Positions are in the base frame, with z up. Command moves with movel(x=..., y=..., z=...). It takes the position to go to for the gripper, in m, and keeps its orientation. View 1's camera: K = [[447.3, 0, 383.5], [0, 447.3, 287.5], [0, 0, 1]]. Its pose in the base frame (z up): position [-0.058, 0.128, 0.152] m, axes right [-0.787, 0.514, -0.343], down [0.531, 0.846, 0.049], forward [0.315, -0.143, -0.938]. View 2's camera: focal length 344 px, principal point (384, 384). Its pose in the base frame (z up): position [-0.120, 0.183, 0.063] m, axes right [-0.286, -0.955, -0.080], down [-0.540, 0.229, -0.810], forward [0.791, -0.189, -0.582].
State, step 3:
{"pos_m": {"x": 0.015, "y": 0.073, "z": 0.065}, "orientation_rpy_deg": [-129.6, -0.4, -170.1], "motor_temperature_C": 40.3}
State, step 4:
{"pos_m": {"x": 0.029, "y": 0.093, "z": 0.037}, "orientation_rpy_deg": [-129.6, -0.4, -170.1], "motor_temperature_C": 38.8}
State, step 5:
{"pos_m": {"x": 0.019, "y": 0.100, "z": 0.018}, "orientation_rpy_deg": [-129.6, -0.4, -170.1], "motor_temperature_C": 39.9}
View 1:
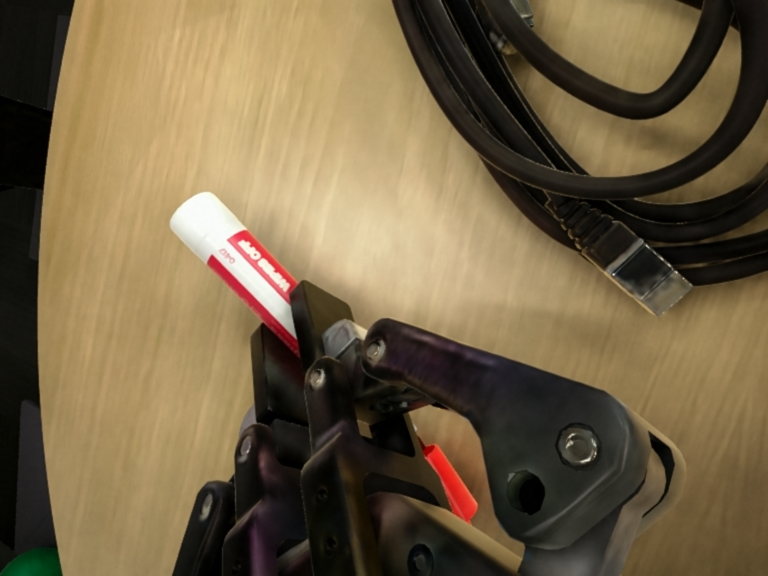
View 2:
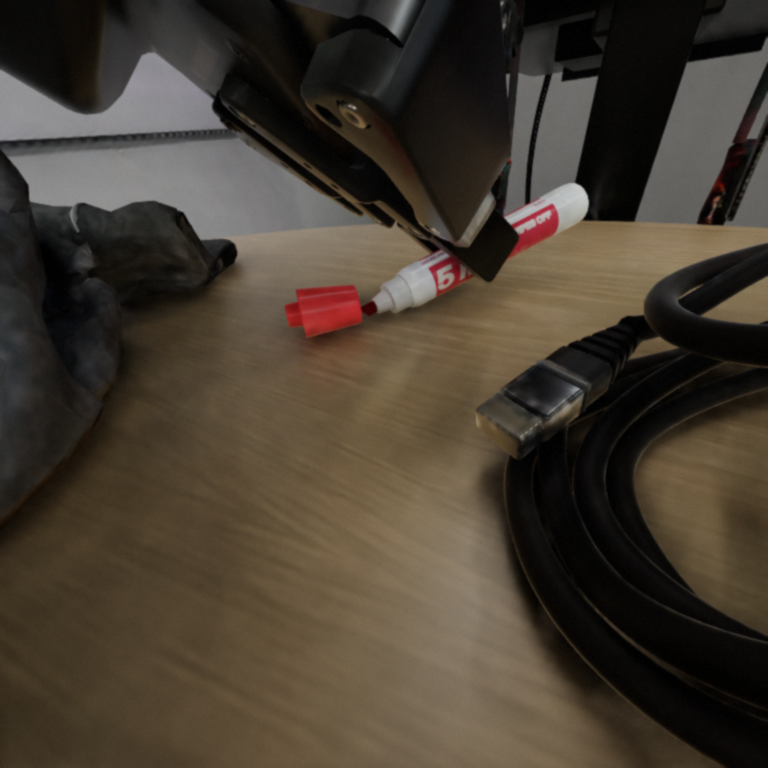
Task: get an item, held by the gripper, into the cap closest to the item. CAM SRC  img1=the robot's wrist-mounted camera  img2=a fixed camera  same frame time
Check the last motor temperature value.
39.9 C
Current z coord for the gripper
0.018 m
